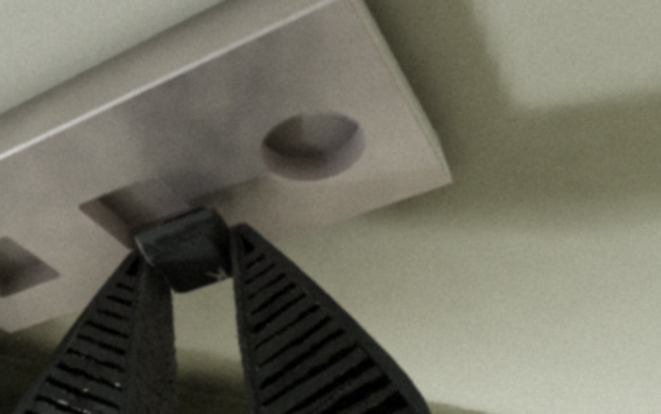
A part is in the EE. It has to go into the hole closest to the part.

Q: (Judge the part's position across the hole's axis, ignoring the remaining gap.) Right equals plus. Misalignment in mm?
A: 11 mm
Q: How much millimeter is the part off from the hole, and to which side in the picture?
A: 11 mm to the right
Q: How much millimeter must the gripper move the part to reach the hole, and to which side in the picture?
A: 11 mm to the left
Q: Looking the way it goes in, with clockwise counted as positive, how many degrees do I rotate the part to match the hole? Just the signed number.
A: -4
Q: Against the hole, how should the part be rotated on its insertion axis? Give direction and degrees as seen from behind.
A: Anticlockwise 4°
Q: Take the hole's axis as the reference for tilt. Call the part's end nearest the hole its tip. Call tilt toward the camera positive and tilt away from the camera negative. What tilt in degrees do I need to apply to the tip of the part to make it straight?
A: +8°
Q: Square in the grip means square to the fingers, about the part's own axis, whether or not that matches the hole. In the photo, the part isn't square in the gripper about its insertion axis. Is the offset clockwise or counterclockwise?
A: Counterclockwise
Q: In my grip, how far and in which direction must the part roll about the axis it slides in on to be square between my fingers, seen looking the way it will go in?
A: 9° clockwise
